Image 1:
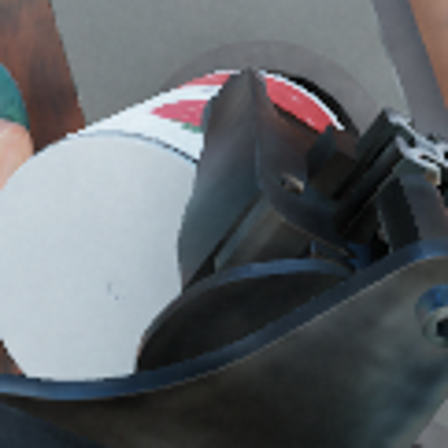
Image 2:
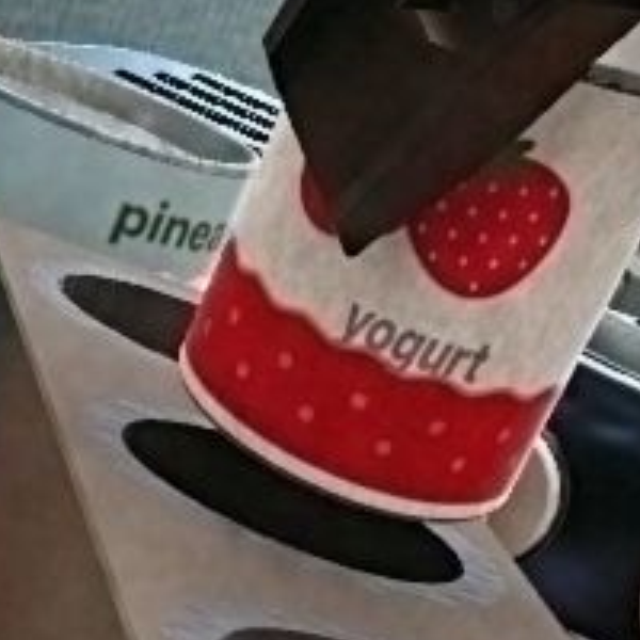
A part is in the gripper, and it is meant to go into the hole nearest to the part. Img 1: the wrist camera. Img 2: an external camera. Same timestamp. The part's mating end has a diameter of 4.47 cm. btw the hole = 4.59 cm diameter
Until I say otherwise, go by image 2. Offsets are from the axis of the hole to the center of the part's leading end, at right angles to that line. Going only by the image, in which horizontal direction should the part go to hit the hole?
Leftward
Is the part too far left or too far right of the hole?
right
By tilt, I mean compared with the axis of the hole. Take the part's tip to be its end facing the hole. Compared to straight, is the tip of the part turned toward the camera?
No
